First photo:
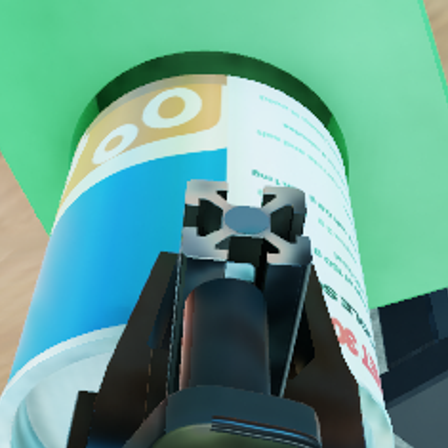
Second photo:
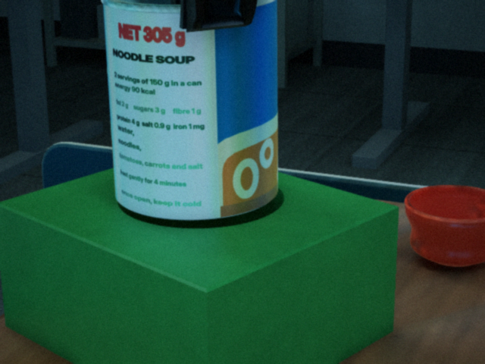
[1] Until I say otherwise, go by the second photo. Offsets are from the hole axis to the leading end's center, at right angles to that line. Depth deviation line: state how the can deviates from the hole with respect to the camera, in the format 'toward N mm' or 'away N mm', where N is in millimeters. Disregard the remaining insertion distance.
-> away 3.9 mm
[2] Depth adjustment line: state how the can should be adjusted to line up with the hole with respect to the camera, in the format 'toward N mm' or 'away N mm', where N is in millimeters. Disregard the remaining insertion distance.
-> toward 3.9 mm
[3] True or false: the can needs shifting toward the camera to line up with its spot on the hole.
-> True
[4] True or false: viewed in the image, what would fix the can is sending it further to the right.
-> True
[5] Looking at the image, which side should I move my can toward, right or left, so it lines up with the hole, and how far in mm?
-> Right, 1.6 mm
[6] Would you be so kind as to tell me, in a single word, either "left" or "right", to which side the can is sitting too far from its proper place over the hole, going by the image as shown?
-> left
